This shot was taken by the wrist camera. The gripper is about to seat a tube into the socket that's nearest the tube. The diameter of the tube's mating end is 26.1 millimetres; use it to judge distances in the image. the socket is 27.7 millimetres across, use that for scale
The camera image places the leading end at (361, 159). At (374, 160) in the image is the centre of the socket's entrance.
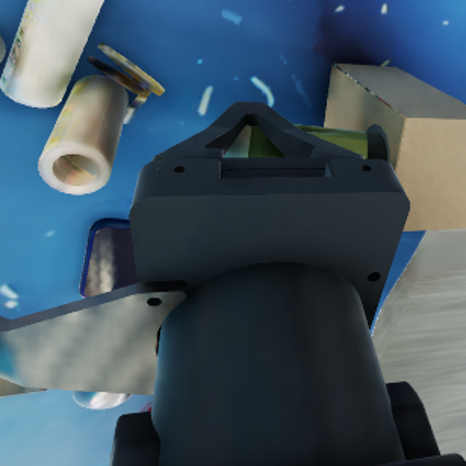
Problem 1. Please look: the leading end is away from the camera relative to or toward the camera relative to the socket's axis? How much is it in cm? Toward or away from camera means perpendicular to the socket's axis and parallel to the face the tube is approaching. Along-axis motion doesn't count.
0.69 cm away
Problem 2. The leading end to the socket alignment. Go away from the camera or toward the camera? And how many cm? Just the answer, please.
0.69 cm toward
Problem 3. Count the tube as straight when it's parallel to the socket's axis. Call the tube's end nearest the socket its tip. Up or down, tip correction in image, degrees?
Up 6°
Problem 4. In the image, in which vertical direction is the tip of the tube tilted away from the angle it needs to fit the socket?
Down
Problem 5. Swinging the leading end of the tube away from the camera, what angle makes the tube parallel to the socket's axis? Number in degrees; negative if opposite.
13
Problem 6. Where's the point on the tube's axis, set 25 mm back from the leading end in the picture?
(306, 154)
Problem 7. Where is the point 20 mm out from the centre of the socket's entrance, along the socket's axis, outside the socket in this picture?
(331, 160)
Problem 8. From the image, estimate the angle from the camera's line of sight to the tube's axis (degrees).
80
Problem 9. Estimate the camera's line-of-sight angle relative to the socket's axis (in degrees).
66
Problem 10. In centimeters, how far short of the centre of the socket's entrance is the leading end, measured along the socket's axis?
0.31 cm
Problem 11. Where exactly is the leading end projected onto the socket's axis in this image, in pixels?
(367, 160)
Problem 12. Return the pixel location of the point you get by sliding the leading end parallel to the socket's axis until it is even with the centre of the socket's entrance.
(368, 159)
